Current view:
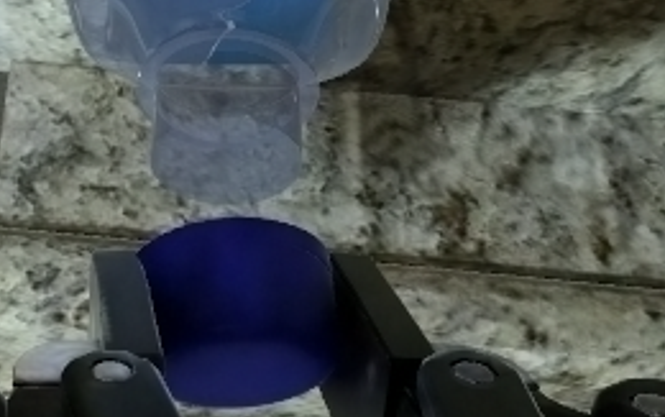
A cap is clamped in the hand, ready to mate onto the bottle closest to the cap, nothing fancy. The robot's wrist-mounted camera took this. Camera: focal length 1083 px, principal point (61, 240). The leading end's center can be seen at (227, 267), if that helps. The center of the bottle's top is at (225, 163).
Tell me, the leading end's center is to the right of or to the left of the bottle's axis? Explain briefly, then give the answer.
Leading end at (227, 267), bottle at (225, 163)
Gap along the axis ≈ 21.3 mm
Pushed straight on, it lands at (229, 155)
Its miss has a component of 4.1 px to the right
Scale that way ≈ 6.07 px/mm
Offset = 4.1 / 6.07 = 0.7 mm
Answer: right
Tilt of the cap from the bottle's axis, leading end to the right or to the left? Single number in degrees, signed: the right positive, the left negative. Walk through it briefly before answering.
Leading end at (227, 267)
10 mm back along its center line: (233, 325)
If it were straight, that would be at (227, 325)
The difference has a component of 6.1 px to the right
At about 6.7 px/mm, that's 6.1 / 6.7 = 0.9 mm
Its tail end leans asin(0.9 / 10) = 5° that way, so its leading end points to the left
Answer: -5
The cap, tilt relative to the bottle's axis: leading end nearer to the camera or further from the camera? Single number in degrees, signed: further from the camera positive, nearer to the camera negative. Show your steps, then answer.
Leading end at (227, 267)
10 mm back along its center line: (233, 325)
If it were straight, that would be at (227, 325)
The difference has a component of 0.3 px nearer to the camera
At about 2.91 px/mm, that's 0.3 / 2.91 = 0.1 mm
Its tail end leans asin(0.1 / 10) = 1° that way, so its leading end points further from the camera
Answer: +1
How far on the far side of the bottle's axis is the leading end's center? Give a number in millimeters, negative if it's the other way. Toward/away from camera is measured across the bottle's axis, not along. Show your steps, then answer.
Leading end at (227, 267), bottle at (225, 163)
Gap along the axis ≈ 21.3 mm
Pushed straight on, it lands at (229, 155)
Its miss has a component of 8.4 px nearer to the camera
Scale that way ≈ 3.42 px/mm
Offset = 8.4 / 3.42 = 2.5 mm
Answer: -2.5
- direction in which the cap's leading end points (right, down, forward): [0.00, -0.85, 0.52]
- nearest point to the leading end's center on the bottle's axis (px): (223, 275)
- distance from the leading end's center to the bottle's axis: 2.6 mm
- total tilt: 5°
